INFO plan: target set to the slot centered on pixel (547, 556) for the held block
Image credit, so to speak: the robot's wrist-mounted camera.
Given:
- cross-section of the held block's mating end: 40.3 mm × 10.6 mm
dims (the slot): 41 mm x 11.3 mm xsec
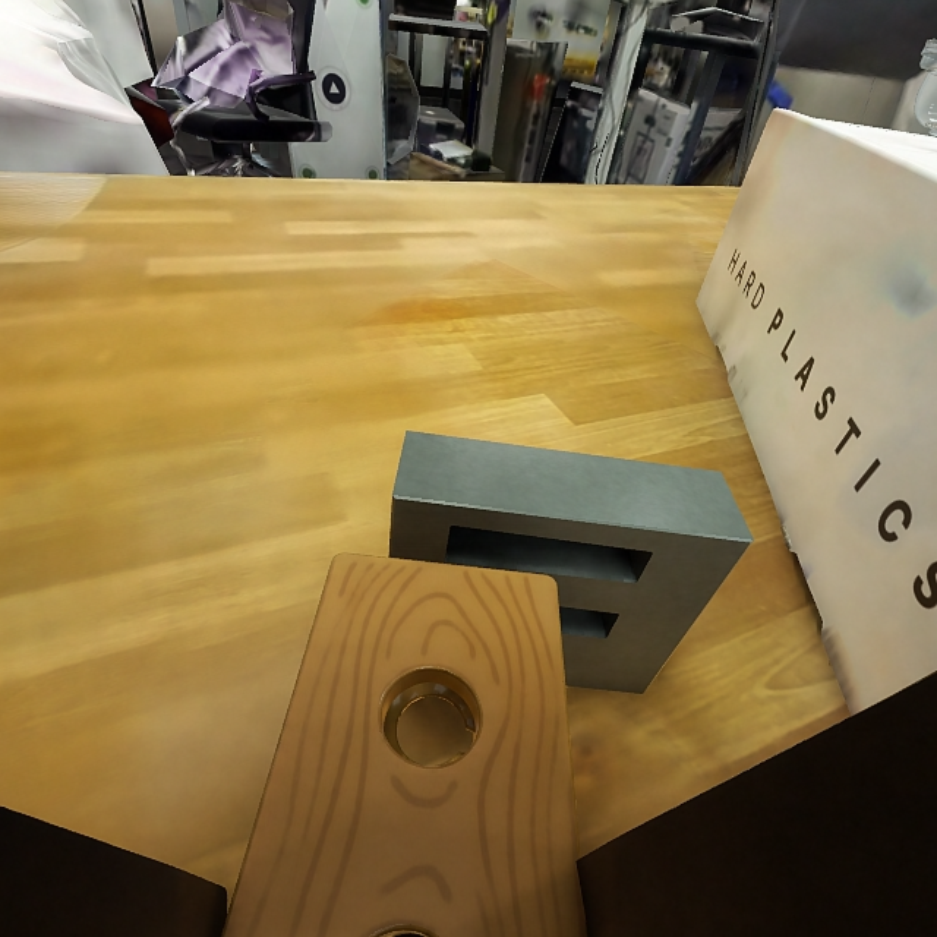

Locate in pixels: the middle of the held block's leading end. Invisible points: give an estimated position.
[444, 573]

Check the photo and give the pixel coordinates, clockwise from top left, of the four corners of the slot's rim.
[450, 525], [654, 550], [635, 584], [444, 562]

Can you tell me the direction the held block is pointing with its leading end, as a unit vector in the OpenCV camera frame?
[0.05, -0.69, 0.72]

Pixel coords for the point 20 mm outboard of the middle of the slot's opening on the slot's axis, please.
[555, 644]

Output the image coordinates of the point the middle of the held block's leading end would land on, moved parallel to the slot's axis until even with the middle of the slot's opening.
[447, 538]

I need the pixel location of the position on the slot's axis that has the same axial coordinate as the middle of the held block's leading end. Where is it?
[550, 592]

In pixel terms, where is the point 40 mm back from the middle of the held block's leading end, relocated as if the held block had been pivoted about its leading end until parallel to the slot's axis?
[420, 818]

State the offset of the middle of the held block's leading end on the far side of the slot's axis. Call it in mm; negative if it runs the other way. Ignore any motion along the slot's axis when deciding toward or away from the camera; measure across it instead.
-5.4

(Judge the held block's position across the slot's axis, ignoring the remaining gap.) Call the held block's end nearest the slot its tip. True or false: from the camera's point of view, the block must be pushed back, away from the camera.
True

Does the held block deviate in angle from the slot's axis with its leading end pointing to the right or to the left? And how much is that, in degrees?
Right, 1 degree

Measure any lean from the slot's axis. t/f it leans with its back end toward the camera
false

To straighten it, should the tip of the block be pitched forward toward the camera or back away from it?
The tip should be pitched back away from the camera.

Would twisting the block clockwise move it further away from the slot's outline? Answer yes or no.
No

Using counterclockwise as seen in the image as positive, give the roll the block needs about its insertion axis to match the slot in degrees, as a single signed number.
-3
